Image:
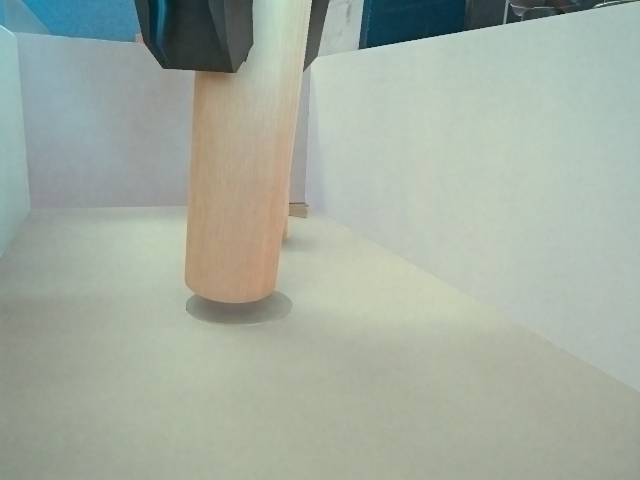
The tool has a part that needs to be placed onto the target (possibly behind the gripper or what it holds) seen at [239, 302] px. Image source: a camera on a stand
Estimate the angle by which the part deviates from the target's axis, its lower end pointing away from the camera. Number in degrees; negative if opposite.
9
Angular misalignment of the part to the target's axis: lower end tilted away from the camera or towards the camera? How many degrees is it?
Away, 9°
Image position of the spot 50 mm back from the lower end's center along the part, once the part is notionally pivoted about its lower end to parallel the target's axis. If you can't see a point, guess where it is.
(232, 122)
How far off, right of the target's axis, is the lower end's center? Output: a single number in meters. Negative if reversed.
-0.0030
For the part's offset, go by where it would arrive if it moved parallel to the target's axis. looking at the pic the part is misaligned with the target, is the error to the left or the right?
to the left
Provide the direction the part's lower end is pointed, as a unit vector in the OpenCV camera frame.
[-0.14, 0.91, 0.38]
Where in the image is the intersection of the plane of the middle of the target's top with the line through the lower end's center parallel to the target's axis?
(230, 300)
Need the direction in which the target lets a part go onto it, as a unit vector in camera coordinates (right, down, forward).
[-0.05, 0.97, 0.25]
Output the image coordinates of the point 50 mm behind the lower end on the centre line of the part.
(244, 126)
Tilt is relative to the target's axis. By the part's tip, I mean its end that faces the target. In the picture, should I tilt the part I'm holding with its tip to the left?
No
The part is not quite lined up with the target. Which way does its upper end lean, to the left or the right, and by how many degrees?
To the right, 4°
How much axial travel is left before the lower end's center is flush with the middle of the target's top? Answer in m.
0.0067 m
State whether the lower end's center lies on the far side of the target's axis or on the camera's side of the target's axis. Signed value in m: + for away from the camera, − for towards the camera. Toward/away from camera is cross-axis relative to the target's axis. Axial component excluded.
0.0021
